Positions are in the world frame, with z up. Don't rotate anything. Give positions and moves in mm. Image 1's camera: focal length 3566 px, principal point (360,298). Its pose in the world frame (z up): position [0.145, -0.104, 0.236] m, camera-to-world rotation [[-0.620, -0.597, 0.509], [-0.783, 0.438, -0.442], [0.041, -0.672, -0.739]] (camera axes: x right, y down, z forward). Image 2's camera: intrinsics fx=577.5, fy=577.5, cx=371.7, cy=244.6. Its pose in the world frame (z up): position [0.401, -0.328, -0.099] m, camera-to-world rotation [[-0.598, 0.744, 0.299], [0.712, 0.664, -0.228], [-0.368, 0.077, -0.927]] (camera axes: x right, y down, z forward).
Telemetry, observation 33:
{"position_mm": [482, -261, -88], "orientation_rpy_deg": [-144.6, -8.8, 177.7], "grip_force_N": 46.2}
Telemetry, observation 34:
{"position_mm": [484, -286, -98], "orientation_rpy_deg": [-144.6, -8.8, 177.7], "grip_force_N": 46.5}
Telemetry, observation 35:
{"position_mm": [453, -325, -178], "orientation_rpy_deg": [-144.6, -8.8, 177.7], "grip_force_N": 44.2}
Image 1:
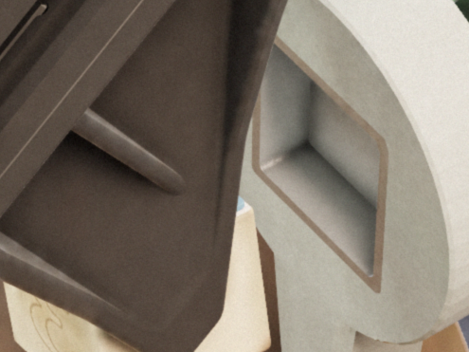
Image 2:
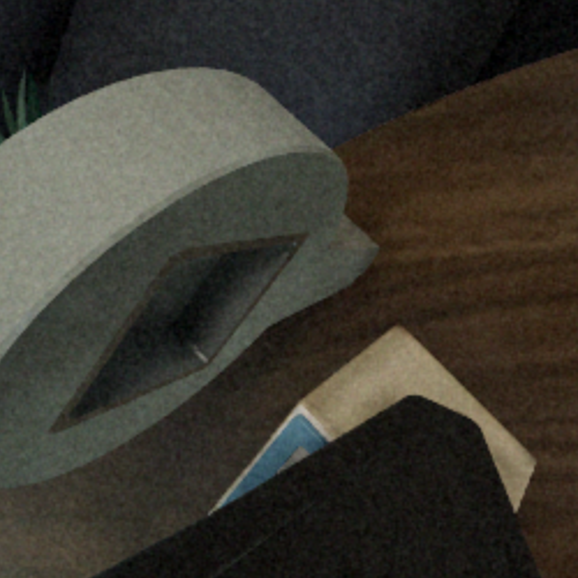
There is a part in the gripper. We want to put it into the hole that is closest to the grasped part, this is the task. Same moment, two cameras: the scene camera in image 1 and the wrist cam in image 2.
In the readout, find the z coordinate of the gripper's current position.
-178 mm

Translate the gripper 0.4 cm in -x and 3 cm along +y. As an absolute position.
[449, -295, -178]

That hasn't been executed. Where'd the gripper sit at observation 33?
[482, -261, -88]
